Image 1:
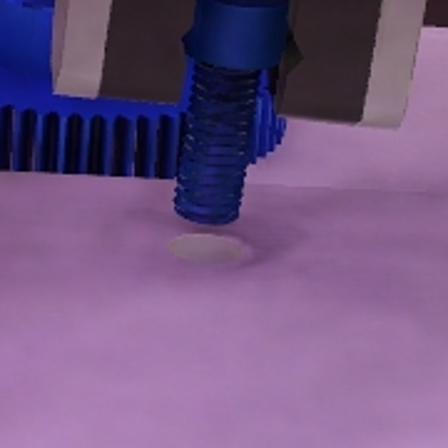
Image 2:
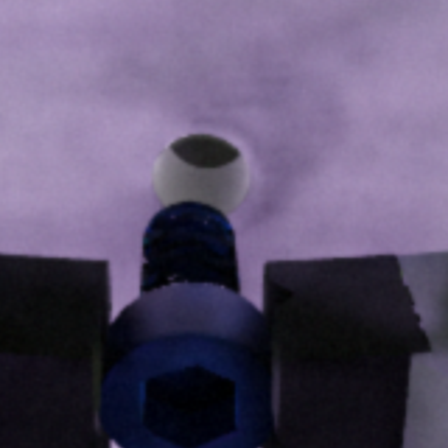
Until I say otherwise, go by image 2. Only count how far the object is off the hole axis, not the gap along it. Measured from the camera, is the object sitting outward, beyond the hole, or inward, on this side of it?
Outward
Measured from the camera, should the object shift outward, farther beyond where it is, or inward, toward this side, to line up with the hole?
Inward
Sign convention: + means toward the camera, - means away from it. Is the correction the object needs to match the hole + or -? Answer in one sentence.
The correction is +.
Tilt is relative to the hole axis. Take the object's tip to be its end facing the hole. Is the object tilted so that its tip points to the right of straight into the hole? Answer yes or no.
no
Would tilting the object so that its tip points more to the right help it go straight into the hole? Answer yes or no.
yes
